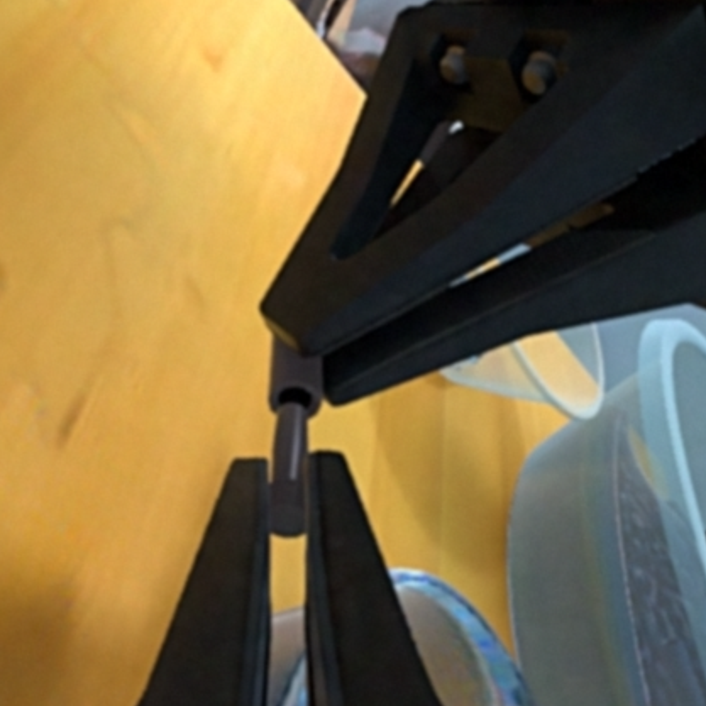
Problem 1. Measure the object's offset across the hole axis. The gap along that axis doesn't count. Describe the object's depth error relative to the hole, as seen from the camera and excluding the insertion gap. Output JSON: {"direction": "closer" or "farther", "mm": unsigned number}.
{"direction": "closer", "mm": 4}
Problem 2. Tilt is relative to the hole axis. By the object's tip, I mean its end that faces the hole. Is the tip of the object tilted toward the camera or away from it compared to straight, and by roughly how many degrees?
Toward the camera, 3°
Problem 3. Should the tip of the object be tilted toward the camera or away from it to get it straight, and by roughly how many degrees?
Away from the camera, 3°
